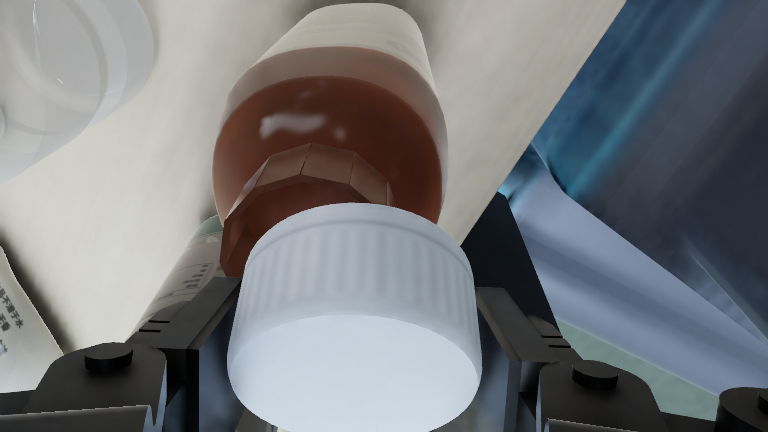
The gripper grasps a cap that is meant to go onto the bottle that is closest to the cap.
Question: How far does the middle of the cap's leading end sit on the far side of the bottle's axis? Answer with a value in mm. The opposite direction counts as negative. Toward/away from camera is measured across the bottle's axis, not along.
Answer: -1.8
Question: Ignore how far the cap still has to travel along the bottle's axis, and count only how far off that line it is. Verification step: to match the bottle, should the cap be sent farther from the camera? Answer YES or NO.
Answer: YES
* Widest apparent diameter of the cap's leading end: 224 px
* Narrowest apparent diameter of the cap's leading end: 143 px
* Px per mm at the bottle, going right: 5.5
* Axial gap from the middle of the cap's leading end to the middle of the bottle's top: 6.9 mm
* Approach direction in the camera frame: [0.02, -0.42, 0.91]
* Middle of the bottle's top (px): (309, 259)
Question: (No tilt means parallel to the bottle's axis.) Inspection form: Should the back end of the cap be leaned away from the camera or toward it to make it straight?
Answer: The back end should be leaned 20° toward the camera.
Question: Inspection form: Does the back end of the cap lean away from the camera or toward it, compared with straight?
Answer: The back end leans 20° away from the camera.
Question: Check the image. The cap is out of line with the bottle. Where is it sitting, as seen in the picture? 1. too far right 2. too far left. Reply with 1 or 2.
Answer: 1
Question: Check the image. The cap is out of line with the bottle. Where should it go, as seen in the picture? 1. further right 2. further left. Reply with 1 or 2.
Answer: 2
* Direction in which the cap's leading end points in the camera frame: [0.01, -0.71, 0.70]
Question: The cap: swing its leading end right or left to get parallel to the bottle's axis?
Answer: Right
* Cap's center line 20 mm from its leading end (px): (354, 382)
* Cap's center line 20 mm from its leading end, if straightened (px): (352, 349)
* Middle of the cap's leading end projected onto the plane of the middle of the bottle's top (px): (361, 259)
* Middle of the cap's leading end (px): (359, 278)
